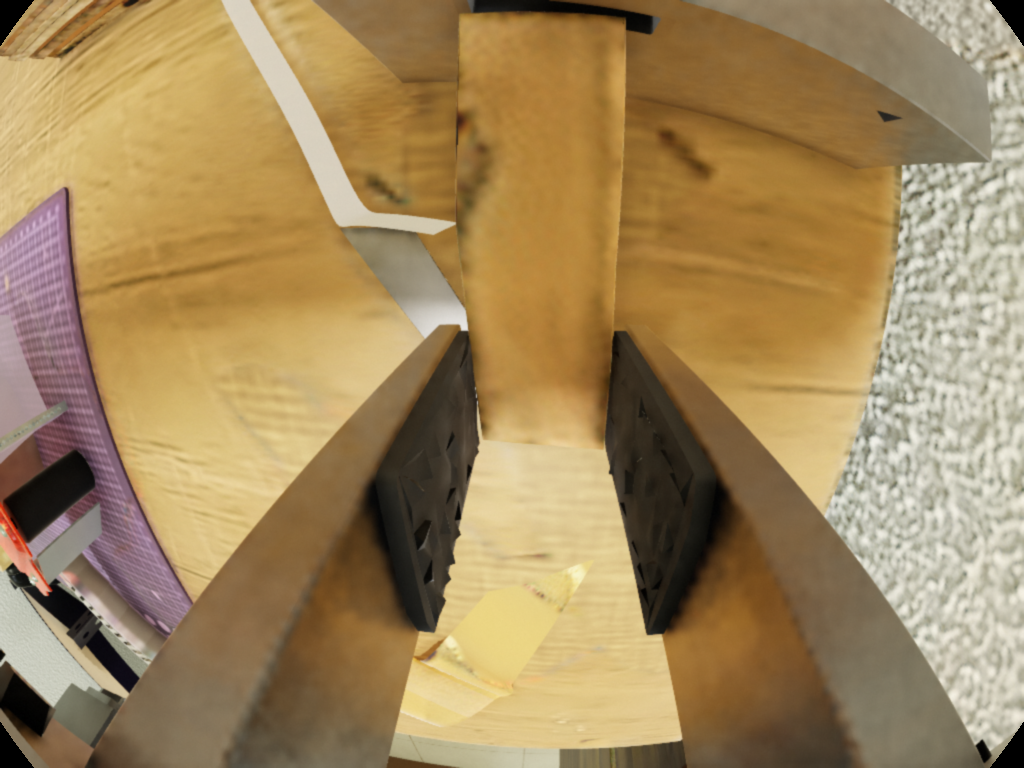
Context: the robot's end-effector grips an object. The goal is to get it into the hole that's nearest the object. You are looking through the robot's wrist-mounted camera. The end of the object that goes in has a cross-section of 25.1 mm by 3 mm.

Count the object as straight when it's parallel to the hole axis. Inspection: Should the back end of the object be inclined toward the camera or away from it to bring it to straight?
The back end should be inclined 7° toward the camera.
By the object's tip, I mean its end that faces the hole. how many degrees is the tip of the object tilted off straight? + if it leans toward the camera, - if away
+7°
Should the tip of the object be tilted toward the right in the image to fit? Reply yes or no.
yes
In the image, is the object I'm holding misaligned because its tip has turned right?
No
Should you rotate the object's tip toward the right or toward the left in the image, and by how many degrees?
Toward the right, 6°
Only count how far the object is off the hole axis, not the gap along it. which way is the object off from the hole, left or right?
left
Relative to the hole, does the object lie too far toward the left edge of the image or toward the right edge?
It lies too far toward the left edge.
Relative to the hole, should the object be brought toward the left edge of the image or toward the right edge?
It should be brought toward the right edge.
